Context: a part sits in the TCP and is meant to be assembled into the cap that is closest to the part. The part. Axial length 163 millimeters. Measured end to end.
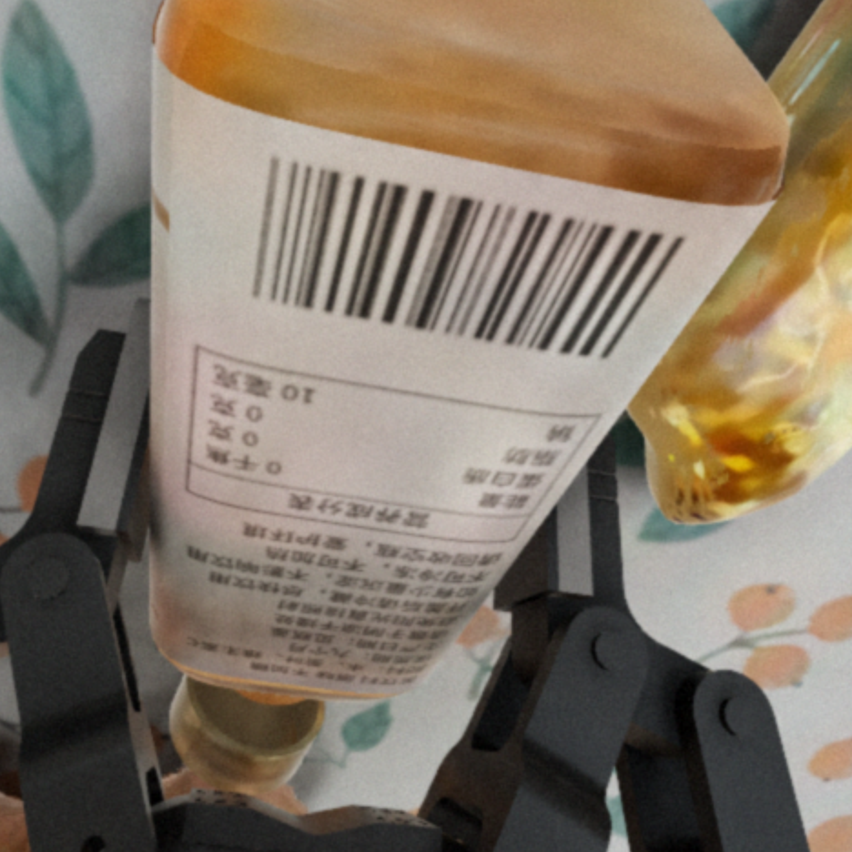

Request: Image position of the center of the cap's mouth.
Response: (257, 689)
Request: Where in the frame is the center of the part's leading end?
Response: (277, 635)
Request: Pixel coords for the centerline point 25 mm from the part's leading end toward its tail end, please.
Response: (290, 591)
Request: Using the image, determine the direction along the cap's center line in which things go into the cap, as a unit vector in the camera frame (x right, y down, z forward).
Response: [-0.38, 0.83, 0.41]
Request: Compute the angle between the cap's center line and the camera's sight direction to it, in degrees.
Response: 43.4
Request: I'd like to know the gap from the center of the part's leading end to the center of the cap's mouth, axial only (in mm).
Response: 21.7
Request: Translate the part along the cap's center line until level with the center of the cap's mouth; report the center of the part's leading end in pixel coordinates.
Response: (249, 691)
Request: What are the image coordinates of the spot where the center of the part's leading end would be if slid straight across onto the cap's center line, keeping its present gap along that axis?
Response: (285, 634)
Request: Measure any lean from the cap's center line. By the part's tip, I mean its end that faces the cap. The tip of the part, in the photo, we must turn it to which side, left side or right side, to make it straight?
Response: left
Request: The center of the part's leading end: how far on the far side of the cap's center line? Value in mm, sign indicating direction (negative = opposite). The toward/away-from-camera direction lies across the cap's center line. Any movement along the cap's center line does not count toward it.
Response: -1.9
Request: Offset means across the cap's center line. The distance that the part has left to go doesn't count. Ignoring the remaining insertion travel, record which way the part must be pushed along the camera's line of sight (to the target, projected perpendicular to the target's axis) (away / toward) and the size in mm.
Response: Away, 1.9 mm
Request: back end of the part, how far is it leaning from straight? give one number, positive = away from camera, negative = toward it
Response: -23.1°
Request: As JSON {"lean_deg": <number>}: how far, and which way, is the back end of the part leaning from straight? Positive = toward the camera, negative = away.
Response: {"lean_deg": 23.1}
